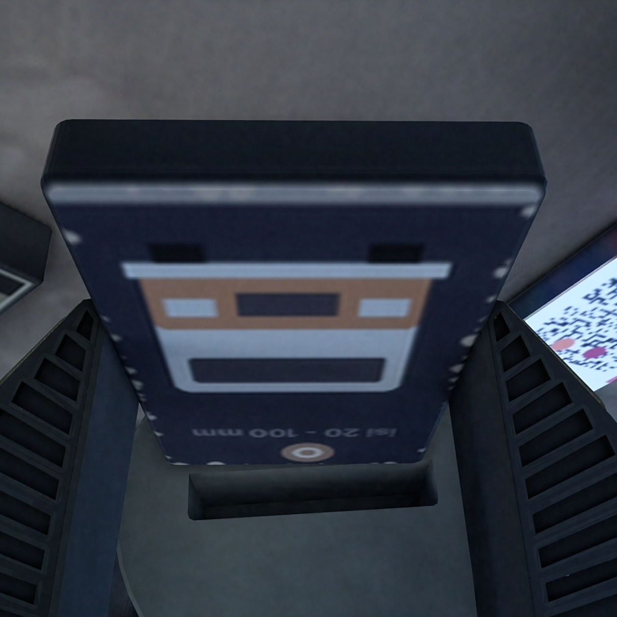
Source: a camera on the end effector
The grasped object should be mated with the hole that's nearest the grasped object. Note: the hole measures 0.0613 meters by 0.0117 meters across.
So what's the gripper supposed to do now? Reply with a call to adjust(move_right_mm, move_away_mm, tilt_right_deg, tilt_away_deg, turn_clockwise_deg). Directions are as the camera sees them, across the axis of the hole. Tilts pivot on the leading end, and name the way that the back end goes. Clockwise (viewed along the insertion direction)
adjust(4.2, -6.3, -1, 1, -3)
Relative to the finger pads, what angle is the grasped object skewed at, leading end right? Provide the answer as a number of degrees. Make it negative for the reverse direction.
0
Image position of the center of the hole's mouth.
(312, 489)
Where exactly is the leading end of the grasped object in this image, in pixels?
(294, 446)
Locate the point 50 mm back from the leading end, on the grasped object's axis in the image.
(295, 341)
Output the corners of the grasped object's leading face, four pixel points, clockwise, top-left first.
(171, 427), (416, 425), (420, 465), (167, 467)
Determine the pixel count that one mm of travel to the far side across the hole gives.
4.0
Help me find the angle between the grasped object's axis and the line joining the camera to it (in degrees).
21°
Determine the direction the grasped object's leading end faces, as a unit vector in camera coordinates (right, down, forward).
[-0.02, 0.54, 0.84]
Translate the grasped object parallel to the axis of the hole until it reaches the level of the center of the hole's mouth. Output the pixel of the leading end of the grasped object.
(295, 464)
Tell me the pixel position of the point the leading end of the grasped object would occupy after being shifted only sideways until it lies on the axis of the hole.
(313, 471)
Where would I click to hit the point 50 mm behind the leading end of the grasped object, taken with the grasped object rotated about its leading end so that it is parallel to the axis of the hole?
(290, 339)
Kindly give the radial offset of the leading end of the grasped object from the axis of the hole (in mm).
8 mm
